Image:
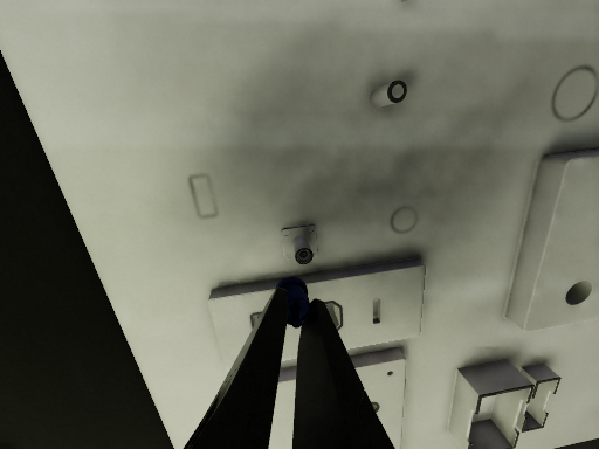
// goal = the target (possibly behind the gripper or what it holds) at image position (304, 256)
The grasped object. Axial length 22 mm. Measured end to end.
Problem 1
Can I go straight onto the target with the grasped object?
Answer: Not yet. Move the grasped object 0.92 cm right and 1.15 cm closer to the camera. Then guide it straight on.
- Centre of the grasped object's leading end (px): [291, 290]
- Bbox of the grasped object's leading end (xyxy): [274, 276, 306, 304]
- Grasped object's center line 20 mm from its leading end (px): [296, 321]
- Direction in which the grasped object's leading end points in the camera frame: [-0.13, -0.33, 0.94]
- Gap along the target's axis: 0.68 cm
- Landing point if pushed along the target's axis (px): [289, 282]
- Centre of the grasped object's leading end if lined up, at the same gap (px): [306, 263]
